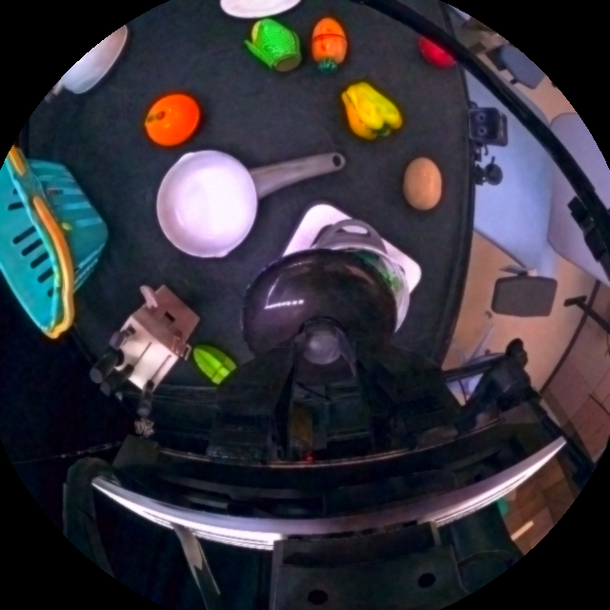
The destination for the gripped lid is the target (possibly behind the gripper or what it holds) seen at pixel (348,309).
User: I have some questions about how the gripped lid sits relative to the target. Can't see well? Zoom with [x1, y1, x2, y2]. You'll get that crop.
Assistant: [170, 130, 490, 450]
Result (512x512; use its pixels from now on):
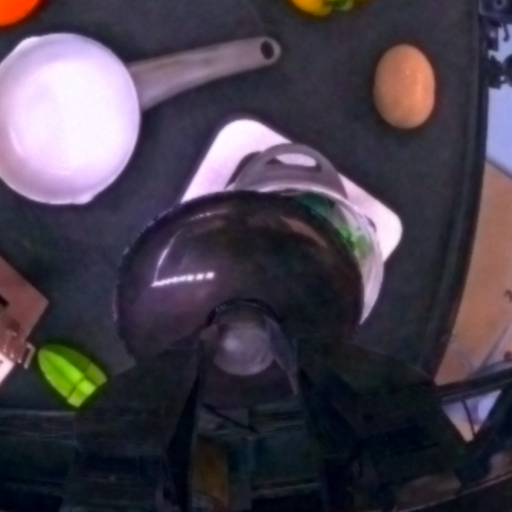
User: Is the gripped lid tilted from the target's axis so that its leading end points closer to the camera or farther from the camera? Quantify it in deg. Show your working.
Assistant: If it were straight, the gripped lid would be seen about 36° from end-on
It's seen about 34° from end-on
Its tail end leans 36 - 34 = 2° closer to the camera, so its leading end points farther from the camera
Final answer: 2° farther
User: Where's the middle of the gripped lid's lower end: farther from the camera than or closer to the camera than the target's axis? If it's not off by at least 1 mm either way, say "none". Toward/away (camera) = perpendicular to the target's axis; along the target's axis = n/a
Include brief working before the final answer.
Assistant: Leading end at (239,314), target at (286,287)
Gap along the axis ≈ 35.7 mm
Pushed straight on, it lands at (235,275)
Its miss has a component of 23.2 px closer to the camera
Scale that way ≈ 1.57 px/mm
Offset = 23.2 / 1.57 = 14.8 mm
Final answer: closer
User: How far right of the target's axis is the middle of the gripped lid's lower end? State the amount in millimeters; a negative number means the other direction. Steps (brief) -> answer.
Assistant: Leading end at (239,314), target at (286,287)
Gap along the axis ≈ 35.7 mm
Pushed straight on, it lands at (235,275)
Its miss has a component of 47.5 px left
Scale that way ≈ 1.84 px/mm
Offset = 47.5 / 1.84 = 25.8 mm
Final answer: -25.8
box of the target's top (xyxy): [181, 185, 383, 363]
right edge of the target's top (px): (384,264)
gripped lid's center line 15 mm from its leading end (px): (240,334)
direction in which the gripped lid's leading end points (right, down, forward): [0.01, -0.48, 0.88]
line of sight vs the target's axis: 34°
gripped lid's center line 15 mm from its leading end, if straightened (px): (241,335)
